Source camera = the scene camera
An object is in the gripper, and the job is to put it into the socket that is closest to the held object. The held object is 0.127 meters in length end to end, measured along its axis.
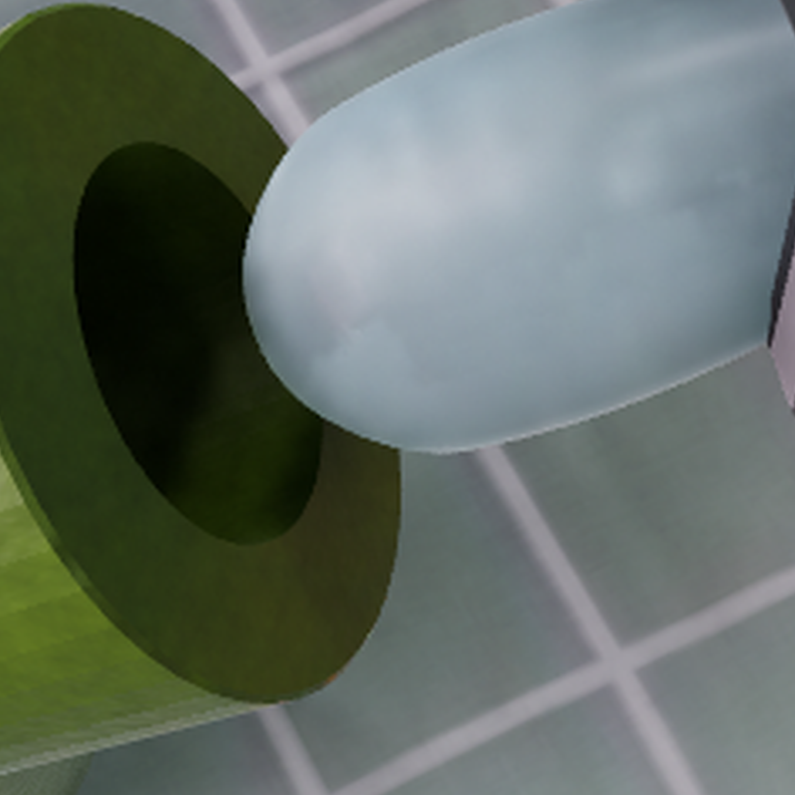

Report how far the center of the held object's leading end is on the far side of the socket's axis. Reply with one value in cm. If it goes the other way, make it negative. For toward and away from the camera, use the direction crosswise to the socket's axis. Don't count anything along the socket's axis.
0.20

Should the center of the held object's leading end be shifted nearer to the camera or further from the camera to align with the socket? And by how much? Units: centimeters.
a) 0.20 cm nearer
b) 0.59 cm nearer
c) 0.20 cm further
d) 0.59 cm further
a

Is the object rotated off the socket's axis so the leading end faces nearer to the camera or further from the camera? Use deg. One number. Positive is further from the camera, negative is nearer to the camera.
-13

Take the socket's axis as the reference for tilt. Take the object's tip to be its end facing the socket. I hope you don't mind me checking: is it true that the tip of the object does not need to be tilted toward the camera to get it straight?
Yes

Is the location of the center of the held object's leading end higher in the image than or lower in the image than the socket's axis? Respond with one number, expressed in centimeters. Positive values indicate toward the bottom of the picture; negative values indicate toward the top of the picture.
0.10

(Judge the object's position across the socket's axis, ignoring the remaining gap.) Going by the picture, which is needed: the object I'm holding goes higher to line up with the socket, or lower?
higher
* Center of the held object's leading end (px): (259, 331)
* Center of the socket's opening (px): (205, 339)
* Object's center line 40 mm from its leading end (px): (725, 153)
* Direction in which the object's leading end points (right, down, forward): [-0.87, 0.34, 0.36]
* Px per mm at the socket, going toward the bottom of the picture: 11.8
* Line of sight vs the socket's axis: 58°
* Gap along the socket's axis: 0.41 cm
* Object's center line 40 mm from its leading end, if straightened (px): (703, 160)
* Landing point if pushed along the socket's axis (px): (220, 346)
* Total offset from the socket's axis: 0.22 cm
